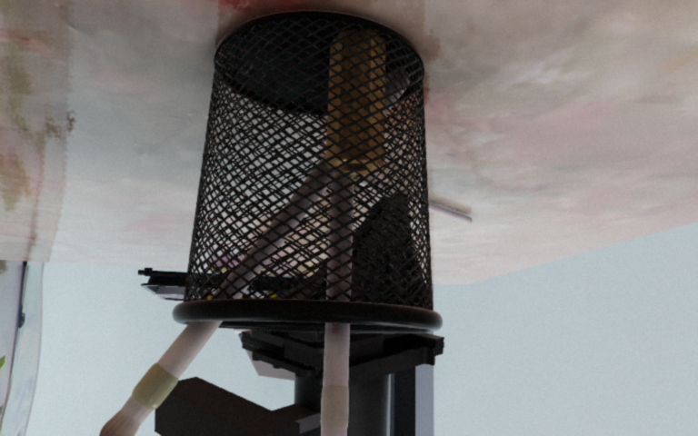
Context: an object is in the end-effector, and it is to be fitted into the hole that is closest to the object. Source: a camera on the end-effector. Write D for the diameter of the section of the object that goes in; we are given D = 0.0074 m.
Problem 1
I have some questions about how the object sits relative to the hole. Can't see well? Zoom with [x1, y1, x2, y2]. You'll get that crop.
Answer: [300, 140, 400, 240]
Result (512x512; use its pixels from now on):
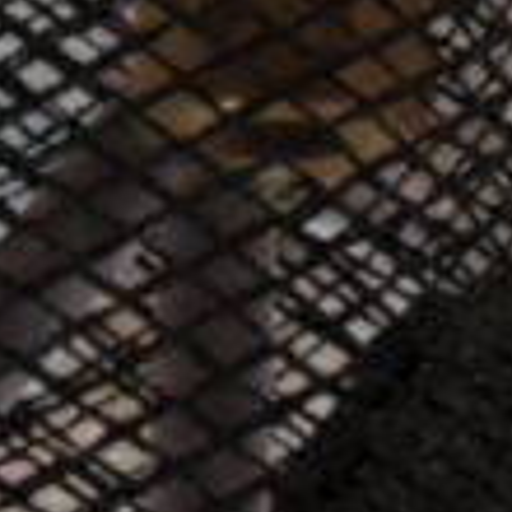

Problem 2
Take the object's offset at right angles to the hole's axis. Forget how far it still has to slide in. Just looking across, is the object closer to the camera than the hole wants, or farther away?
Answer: farther away

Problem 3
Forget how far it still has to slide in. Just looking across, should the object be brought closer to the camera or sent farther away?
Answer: closer

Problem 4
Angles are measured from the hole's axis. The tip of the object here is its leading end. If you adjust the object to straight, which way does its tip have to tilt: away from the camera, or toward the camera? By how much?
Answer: Toward the camera, 12 degrees

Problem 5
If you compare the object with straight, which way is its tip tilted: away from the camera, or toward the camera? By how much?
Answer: Away from the camera, 12 degrees

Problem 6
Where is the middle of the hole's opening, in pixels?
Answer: [279, 141]

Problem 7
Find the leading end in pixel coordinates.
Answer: [219, 169]

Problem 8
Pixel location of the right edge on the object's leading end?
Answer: [266, 170]

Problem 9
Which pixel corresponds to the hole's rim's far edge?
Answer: [278, 162]

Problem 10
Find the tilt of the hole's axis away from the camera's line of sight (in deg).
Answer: 72 degrees

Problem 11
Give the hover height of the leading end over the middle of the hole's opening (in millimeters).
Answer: 1 mm

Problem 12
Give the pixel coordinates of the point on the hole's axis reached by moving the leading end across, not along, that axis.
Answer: [279, 154]

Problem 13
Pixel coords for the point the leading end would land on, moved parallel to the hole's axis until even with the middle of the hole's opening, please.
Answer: [219, 156]

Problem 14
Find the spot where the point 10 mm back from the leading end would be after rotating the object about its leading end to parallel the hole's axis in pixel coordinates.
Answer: [214, 321]
